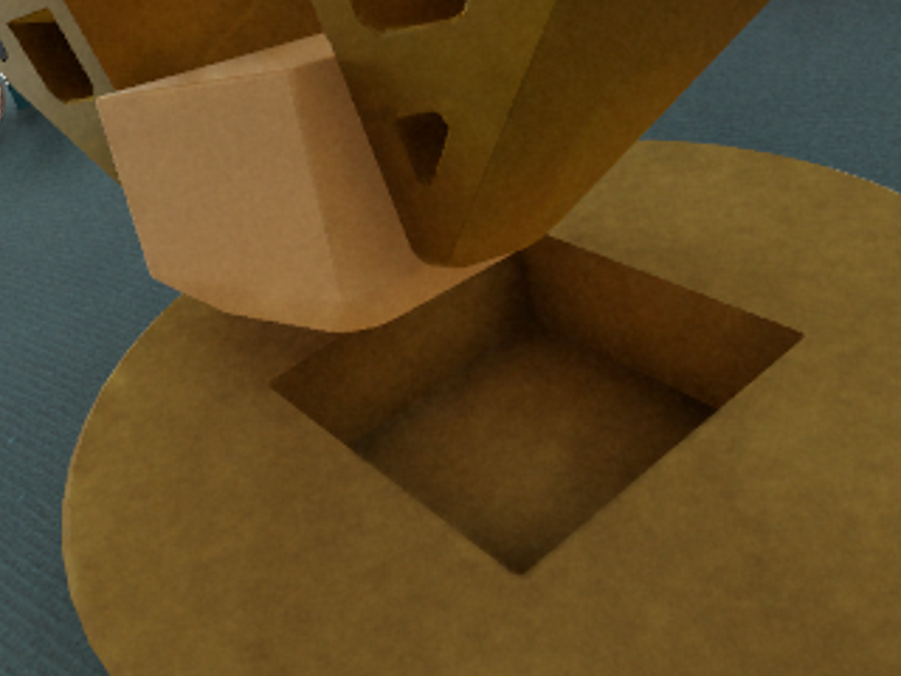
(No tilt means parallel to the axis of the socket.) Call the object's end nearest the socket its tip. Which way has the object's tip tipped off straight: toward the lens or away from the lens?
Toward the lens, by 15°.
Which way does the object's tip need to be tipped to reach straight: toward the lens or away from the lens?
Away from the lens, by 15°.
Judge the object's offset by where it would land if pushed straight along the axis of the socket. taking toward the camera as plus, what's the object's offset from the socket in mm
-12 mm
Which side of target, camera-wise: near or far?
Far.
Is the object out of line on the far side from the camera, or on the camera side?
On the far side from the camera, 12 mm.
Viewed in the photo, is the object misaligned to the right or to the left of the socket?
Left
